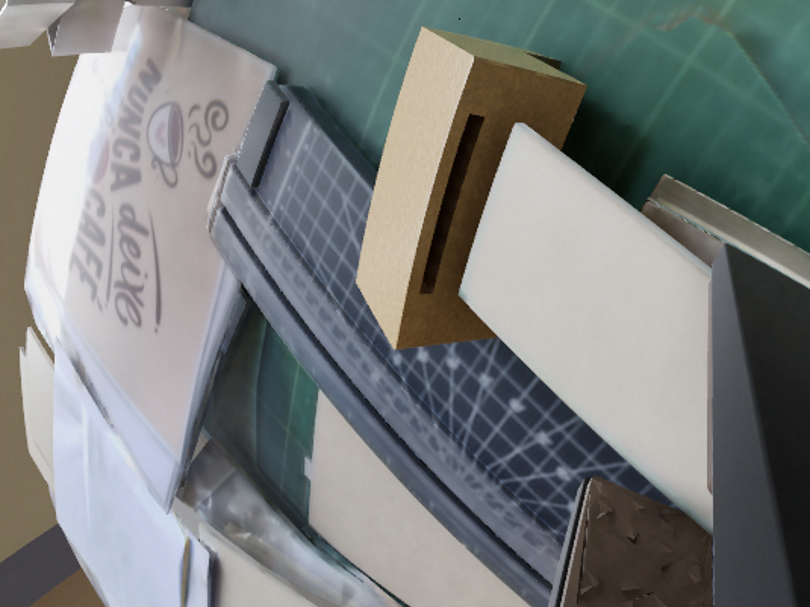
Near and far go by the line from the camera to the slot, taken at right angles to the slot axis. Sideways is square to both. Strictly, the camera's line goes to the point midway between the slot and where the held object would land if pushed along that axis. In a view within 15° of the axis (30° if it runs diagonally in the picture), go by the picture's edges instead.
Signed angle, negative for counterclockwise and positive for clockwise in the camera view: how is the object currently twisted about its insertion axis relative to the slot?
-5°

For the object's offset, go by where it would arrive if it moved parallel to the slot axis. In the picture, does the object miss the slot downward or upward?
It misses upward in the picture.

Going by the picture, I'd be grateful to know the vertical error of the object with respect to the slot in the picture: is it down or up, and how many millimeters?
Up, 5 mm

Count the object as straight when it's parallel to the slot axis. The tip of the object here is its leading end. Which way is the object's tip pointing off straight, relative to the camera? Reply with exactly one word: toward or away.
toward

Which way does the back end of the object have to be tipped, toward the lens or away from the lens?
Toward the lens

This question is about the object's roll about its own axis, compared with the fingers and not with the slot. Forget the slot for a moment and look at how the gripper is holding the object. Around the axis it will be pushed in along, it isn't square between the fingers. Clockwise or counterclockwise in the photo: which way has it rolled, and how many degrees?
counterclockwise, 7 degrees
